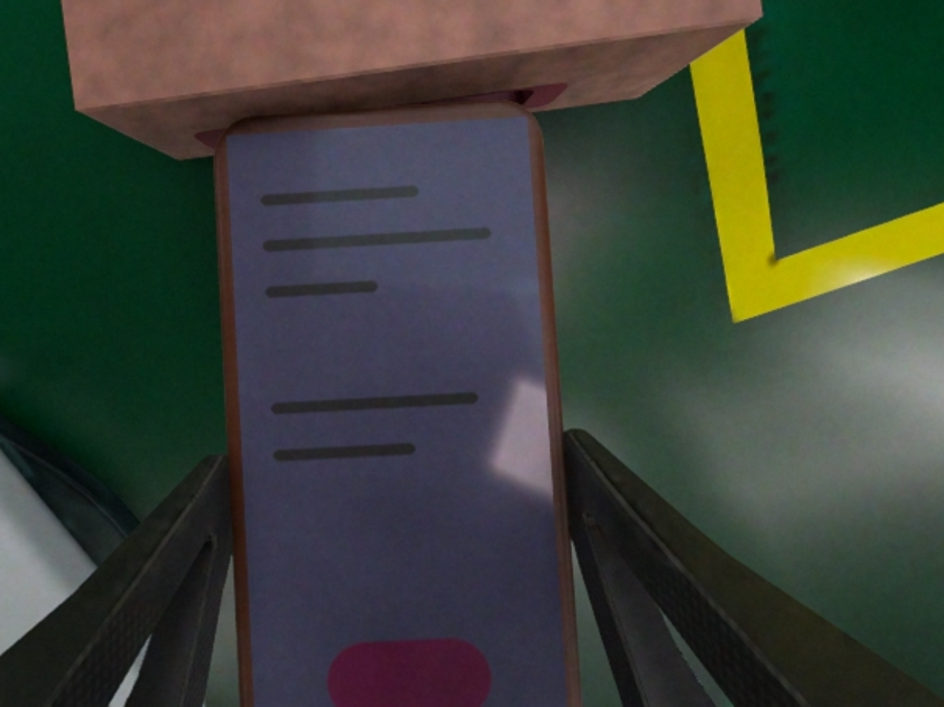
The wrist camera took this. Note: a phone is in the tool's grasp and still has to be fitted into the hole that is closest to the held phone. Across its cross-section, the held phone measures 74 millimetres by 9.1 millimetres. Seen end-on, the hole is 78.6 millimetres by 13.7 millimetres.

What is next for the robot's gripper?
Tilt the phone's tail end 4° to the right, pivoting on its leading end. Shift the phone 14.1 mm further from the camera. Then guide it straight in.
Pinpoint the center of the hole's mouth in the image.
(380, 118)
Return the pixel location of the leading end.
(375, 111)
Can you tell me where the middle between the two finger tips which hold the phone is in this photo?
(395, 458)
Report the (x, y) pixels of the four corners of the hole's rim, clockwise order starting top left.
(223, 130), (538, 87), (520, 107), (242, 145)
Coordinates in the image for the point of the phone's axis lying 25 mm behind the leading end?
(381, 219)
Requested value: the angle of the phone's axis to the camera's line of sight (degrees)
69
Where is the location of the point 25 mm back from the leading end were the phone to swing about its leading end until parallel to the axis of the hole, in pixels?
(389, 218)
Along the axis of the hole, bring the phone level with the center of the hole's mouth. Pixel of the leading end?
(373, 98)
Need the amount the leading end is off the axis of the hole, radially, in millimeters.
14.2
